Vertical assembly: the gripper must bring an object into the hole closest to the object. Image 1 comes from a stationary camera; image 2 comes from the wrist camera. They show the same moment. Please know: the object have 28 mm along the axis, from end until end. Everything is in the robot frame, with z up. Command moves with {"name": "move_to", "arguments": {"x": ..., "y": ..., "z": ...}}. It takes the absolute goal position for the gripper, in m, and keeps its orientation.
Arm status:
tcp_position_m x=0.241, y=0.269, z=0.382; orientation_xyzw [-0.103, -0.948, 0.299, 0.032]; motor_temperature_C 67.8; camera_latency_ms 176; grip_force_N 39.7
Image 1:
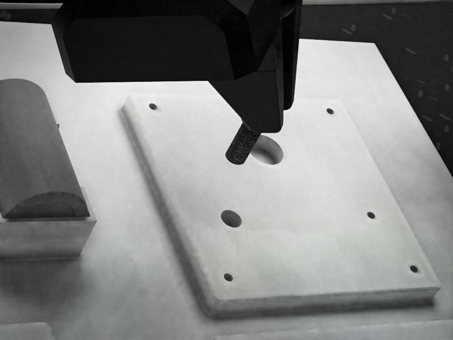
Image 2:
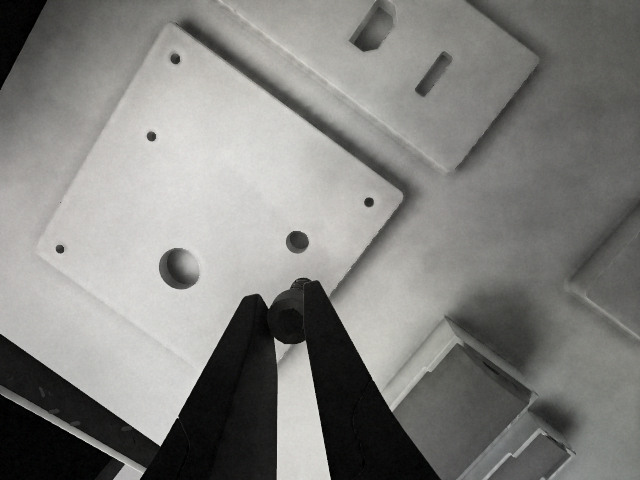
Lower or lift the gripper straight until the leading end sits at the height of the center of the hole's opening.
{"name": "move_to", "arguments": {"x": 0.241, "y": 0.269, "z": 0.351}}
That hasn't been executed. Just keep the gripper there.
{"name": "move_to", "arguments": {"x": 0.241, "y": 0.269, "z": 0.382}}
